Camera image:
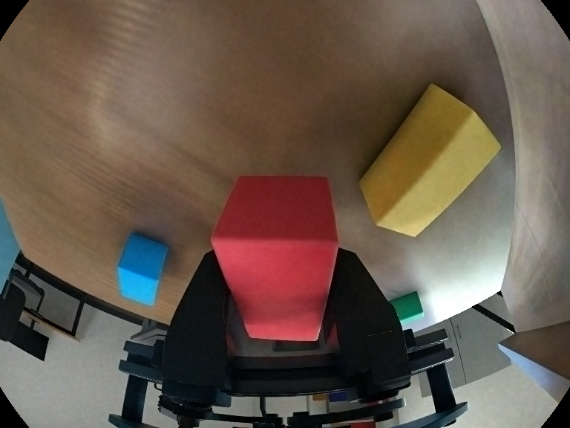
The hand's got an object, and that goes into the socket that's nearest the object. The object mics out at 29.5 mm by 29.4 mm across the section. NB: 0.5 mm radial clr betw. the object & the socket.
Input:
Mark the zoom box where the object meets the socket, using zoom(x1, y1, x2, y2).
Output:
zoom(200, 130, 440, 370)
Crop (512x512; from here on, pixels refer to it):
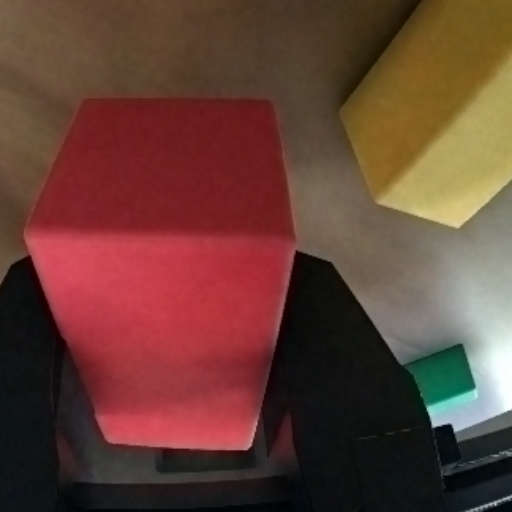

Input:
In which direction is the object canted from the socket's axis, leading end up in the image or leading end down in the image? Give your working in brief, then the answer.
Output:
Leading end at (182, 387)
50 mm back along its center line: (171, 219)
If it were straight, that would be at (175, 261)
The difference has a component of 44.5 px up in the image
At about 6.12 px/mm, that's 44.5 / 6.12 = 7.3 mm
Its tail end leans asin(7.3 / 50) = 8° that way, so its leading end points down in the image
So: down

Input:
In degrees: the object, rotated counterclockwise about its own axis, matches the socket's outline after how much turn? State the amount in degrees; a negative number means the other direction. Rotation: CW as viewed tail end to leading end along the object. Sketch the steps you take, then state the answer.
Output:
Across its leading end, its midline runs from (114, 382) to (250, 388)
Matched to the socket, that would run from (114, 388) to (250, 382)
So it's rolled about 6° clockwise
So: +6

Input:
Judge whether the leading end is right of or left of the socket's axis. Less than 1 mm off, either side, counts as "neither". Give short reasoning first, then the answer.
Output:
Leading end at (182, 387), socket at (211, 416)
Gap along the axis ≈ 28.0 mm
Pushed straight in, it lands at (184, 419)
Its miss has a component of 27.6 px left
Scale that way ≈ 3.77 px/mm
Offset = 27.6 / 3.77 = 7.3 mm
So: left

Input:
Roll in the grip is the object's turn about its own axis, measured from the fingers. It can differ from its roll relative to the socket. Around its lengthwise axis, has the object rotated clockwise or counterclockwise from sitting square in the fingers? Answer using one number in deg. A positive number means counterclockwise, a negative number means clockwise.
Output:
-6

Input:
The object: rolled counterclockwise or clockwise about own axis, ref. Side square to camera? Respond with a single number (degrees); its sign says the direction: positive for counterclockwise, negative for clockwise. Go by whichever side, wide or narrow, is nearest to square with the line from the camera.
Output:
-7

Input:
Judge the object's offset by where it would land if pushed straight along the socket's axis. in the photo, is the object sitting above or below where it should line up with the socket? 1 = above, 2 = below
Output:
2

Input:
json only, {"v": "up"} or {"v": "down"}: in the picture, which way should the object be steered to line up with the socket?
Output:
{"v": "up"}
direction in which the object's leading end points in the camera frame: [0.03, 0.78, 0.63]
